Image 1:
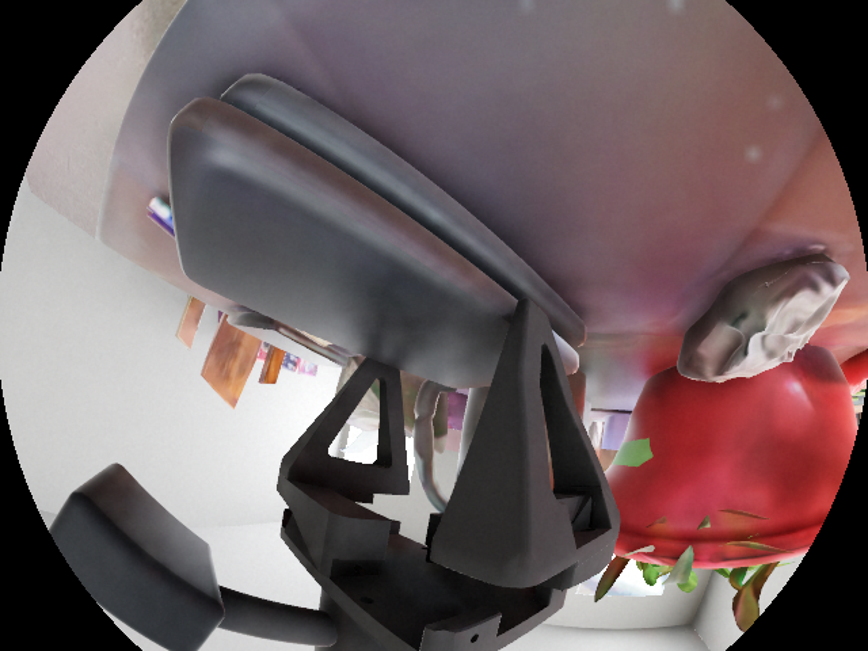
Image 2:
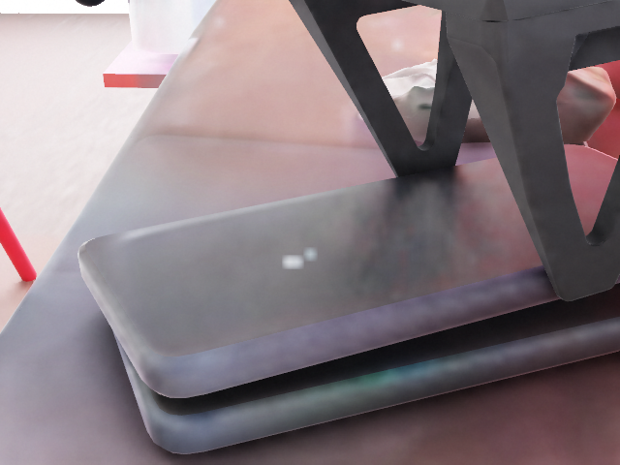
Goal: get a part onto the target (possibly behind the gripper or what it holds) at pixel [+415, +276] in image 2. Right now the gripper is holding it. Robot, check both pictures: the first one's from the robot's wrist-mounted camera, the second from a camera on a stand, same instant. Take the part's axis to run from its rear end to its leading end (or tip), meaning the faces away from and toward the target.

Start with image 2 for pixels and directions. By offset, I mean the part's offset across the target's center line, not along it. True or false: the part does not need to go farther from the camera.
False
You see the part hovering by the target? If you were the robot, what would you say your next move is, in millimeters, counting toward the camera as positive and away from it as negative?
-6 mm
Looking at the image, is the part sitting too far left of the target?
Yes
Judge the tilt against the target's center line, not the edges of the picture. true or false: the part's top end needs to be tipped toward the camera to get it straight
true
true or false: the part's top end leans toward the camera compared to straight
false
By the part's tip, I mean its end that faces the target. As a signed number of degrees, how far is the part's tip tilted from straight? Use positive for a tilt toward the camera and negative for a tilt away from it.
+6°
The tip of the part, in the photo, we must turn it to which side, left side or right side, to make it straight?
left
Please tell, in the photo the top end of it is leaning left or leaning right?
left
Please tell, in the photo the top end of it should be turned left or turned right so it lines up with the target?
right
